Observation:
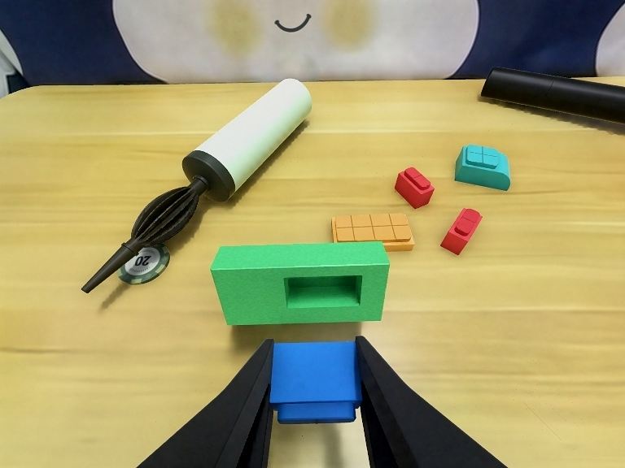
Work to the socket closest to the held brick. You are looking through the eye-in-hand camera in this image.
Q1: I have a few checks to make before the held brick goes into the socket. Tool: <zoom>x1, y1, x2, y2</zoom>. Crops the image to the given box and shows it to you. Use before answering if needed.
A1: <zoom>200, 230, 430, 460</zoom>
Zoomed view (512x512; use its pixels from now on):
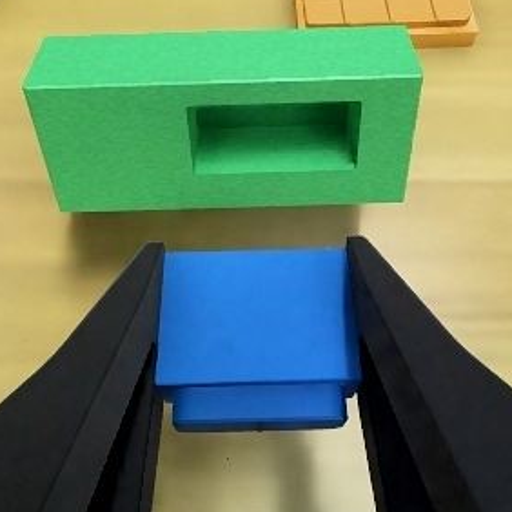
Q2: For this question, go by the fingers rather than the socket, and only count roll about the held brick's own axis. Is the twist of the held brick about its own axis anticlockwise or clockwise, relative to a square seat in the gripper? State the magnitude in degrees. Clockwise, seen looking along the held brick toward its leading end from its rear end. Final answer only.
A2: 1 degree clockwise
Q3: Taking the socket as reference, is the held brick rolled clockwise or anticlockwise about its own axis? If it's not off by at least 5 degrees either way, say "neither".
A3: neither
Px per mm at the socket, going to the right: 4.7
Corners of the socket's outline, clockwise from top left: (185, 106), (362, 100), (356, 169), (193, 174)
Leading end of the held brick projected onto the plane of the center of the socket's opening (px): (253, 145)
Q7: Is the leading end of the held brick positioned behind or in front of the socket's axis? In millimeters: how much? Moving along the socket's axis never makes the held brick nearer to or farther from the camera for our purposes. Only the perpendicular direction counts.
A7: 2 mm behind
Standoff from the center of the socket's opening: 29 mm
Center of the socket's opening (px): (274, 139)
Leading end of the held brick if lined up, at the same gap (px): (281, 259)
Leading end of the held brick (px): (255, 266)
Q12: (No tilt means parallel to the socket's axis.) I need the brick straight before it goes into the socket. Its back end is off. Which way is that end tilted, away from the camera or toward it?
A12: Away from the camera.
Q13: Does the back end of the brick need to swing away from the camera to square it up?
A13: No
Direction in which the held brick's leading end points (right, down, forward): [-0.02, -0.75, 0.66]
